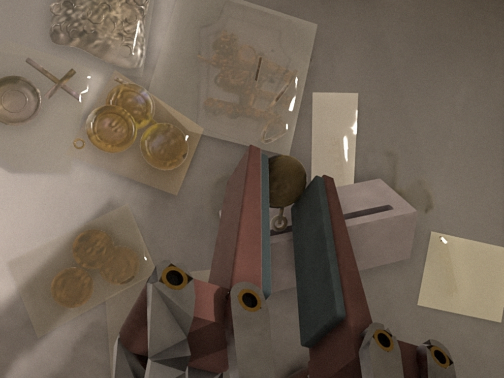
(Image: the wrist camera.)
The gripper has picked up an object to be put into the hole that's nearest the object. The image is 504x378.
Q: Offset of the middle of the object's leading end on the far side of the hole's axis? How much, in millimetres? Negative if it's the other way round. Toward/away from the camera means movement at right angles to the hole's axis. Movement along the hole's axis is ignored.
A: 0
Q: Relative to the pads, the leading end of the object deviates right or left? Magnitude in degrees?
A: 25.8° right
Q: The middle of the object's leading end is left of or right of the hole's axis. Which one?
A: left
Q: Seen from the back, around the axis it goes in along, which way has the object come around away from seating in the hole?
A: Clockwise
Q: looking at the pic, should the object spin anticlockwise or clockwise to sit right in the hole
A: anticlockwise
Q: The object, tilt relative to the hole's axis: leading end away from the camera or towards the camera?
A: towards
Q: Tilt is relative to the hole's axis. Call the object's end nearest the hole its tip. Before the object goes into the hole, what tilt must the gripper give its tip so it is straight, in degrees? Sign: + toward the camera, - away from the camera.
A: -7.1°
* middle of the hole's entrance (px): (280,230)
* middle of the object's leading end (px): (278,231)
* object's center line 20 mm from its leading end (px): (279,184)
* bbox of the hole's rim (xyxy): [252, 222, 308, 239]
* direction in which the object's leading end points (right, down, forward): [0.01, 0.92, 0.40]
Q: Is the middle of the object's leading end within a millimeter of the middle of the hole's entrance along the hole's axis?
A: yes
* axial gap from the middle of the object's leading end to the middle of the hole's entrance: 0 mm
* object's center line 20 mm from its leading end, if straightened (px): (278,187)
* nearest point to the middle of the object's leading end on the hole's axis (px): (280,230)
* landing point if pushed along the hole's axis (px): (278,231)
